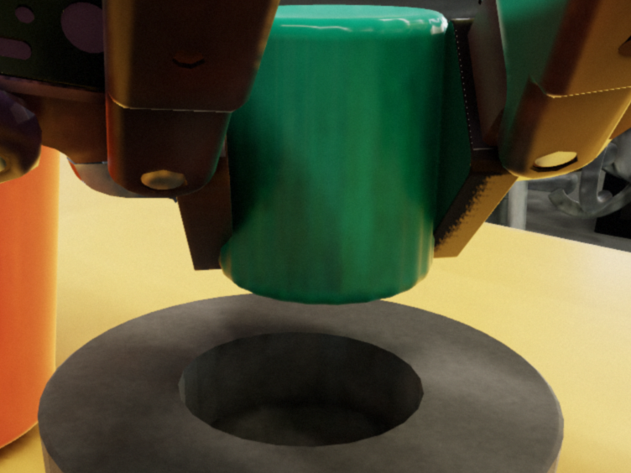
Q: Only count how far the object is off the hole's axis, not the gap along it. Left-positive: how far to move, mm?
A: 3 mm
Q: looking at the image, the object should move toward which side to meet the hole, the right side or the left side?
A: the left side
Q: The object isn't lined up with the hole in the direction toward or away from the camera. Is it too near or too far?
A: Too far
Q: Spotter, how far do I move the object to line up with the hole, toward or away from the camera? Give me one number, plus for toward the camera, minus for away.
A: +16 mm
